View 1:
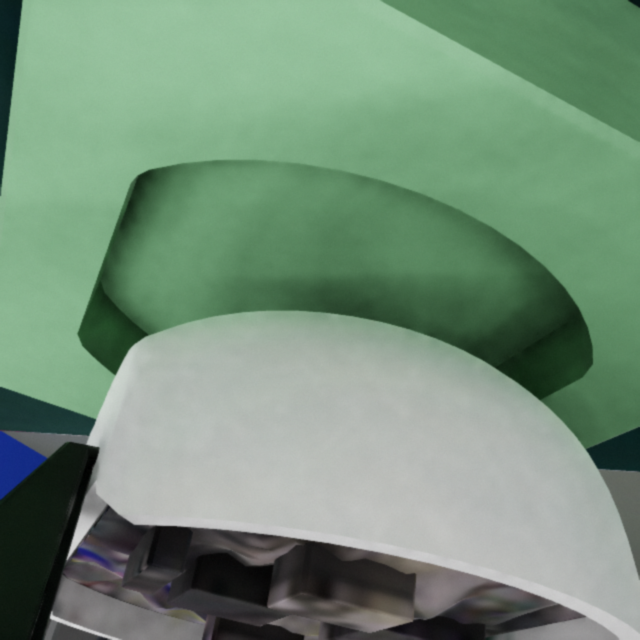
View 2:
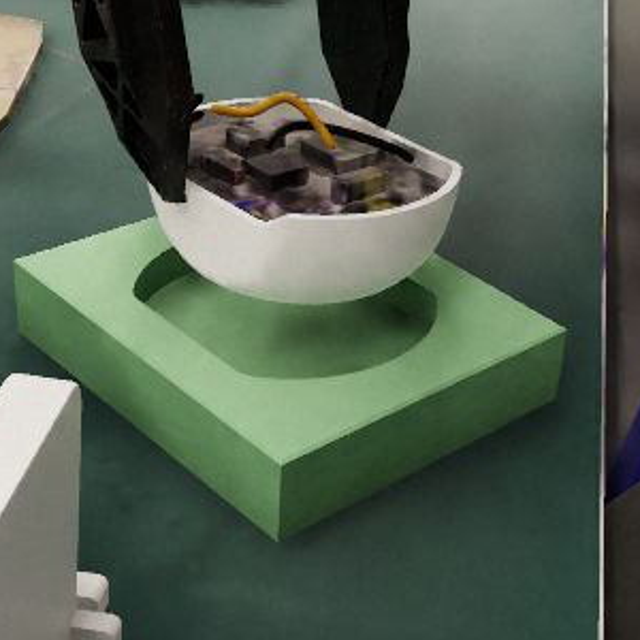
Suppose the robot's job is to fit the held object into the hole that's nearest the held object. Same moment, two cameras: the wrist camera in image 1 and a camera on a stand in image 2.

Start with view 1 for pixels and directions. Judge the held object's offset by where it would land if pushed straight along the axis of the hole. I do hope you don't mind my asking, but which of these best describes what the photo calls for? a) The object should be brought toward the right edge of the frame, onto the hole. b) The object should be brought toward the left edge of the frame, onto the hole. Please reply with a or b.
b
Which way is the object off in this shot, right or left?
It's off to the right.
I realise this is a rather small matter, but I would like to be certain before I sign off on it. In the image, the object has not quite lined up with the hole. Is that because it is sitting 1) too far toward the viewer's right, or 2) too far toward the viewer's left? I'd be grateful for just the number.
1
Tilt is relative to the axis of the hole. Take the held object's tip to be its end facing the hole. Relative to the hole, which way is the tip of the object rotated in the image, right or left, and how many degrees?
Left, 3 degrees
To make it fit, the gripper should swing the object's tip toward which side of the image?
Right
